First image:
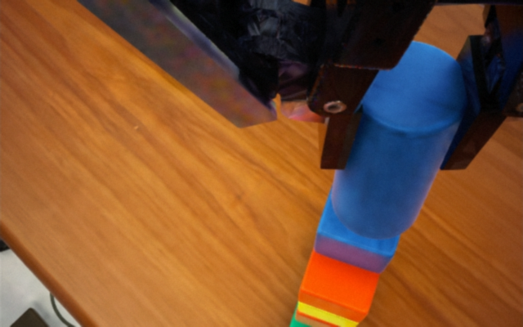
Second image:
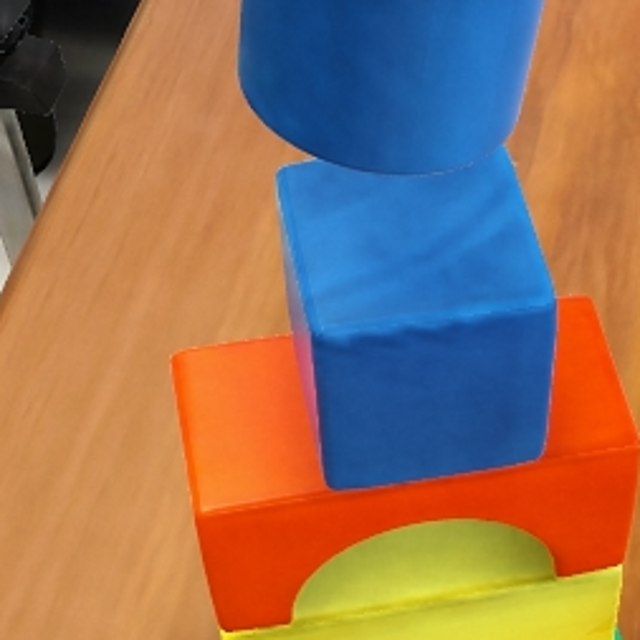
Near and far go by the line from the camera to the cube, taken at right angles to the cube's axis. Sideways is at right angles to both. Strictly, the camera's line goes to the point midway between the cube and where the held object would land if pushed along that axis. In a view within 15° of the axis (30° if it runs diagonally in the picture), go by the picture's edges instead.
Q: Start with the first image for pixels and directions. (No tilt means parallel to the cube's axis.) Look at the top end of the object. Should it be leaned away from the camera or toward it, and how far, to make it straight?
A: Toward the camera, 9 degrees

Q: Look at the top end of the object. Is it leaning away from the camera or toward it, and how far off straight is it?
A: Away from the camera, 9 degrees

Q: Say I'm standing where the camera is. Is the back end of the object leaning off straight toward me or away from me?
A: Away

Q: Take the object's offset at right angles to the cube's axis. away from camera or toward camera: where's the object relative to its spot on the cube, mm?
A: toward camera, 3.2 mm

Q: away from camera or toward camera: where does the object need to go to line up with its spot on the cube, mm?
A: away from camera, 3.2 mm

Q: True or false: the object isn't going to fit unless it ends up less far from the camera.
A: False

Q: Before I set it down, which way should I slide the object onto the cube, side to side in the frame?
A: Left

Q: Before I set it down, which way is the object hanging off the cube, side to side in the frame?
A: Right
